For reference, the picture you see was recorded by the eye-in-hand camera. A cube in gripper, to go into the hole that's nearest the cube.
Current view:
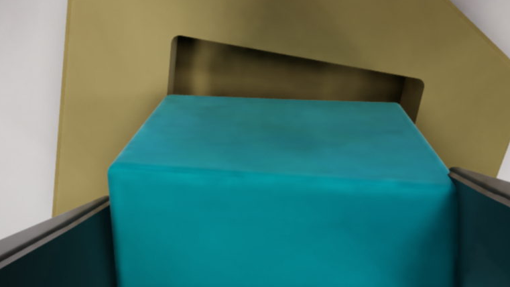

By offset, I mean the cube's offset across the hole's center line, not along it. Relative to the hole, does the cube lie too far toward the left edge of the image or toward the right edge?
It lies too far toward the left edge.

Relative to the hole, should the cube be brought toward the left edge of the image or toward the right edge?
It should be brought toward the right edge.

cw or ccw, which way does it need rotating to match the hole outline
cw

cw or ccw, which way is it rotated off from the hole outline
ccw

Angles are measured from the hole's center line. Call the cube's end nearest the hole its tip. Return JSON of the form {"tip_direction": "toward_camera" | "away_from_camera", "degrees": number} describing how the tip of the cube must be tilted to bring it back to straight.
{"tip_direction": "toward_camera", "degrees": 7}

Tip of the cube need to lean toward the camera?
Yes

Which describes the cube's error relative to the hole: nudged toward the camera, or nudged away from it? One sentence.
It's nudged away from the camera.

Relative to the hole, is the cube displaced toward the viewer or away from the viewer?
Away from the viewer

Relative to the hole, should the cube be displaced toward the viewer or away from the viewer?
Toward the viewer

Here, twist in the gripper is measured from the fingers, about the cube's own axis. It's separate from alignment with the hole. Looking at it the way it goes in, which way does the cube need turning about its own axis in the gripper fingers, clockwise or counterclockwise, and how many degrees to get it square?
8° counterclockwise

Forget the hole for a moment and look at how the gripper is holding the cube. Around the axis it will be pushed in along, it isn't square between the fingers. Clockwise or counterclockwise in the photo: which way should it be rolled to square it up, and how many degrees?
counterclockwise, 8 degrees
